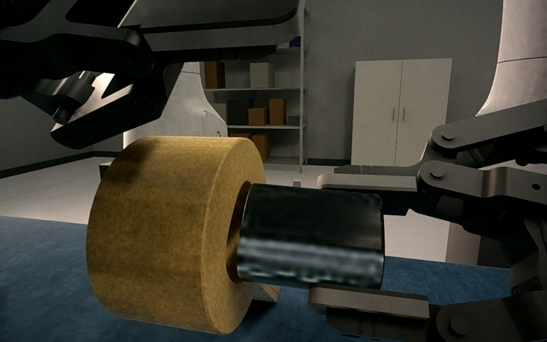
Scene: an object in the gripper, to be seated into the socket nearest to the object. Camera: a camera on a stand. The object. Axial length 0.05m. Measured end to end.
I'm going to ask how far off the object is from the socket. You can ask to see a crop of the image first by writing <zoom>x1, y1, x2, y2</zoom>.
<zoom>180, 92, 430, 342</zoom>
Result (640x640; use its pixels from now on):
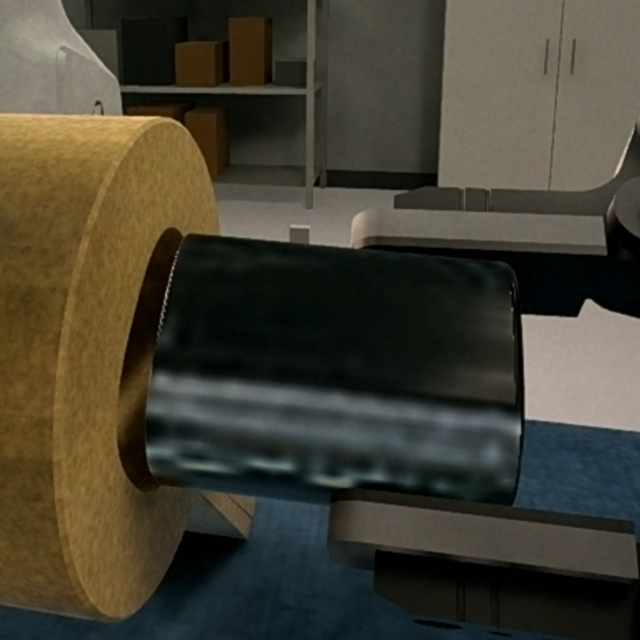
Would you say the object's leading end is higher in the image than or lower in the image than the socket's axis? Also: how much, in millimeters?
0.4 mm higher
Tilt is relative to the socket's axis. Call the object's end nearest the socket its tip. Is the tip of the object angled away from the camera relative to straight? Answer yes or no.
no
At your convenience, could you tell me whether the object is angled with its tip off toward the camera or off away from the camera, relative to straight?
Toward
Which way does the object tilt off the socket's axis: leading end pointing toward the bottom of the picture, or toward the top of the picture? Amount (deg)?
1° up
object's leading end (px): [176, 356]
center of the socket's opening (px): [164, 357]
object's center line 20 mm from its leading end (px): [303, 370]
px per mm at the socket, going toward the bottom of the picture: 6.5
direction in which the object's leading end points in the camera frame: [-0.99, -0.08, 0.14]
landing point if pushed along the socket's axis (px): [165, 355]
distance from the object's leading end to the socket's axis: 0.6 mm
